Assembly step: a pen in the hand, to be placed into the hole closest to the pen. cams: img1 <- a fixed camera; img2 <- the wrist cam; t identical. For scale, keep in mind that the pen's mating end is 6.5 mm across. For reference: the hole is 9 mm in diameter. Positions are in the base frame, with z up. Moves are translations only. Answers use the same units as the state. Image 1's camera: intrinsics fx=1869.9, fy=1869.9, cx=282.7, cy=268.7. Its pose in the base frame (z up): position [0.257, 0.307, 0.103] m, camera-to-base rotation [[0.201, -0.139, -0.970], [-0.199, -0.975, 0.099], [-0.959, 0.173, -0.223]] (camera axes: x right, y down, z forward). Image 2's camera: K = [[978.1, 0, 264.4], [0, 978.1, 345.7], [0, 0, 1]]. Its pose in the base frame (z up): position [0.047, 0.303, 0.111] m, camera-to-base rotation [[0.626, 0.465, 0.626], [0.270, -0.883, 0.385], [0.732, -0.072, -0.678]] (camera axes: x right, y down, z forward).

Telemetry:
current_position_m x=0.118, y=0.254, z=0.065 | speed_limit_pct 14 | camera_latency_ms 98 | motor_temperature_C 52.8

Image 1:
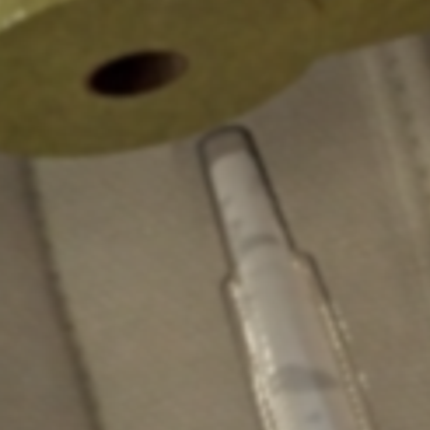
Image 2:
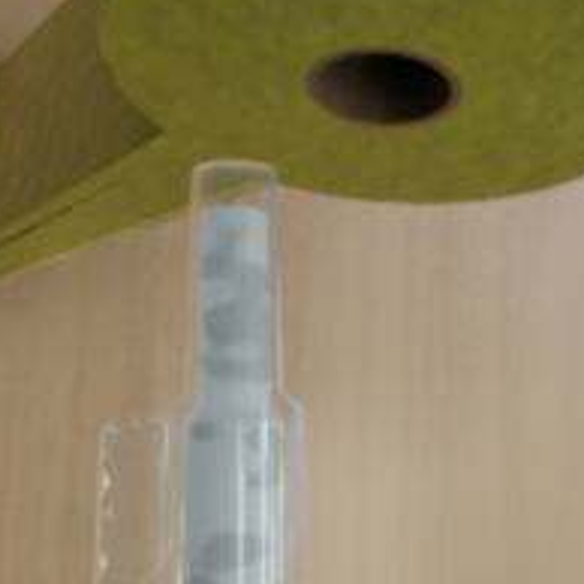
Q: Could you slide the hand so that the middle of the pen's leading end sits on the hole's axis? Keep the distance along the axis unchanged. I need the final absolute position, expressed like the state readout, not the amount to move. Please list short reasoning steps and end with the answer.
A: Now at x=0.118, y=0.254, z=0.065
Move by x=0.005, y=0.001, z=0.008
x: 0.118 + 0.005 = 0.123
y: 0.254 + 0.001 = 0.255
z: 0.065 + 0.008 = 0.073
Final answer: x=0.123, y=0.255, z=0.073
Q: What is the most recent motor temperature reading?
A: 52.8 C
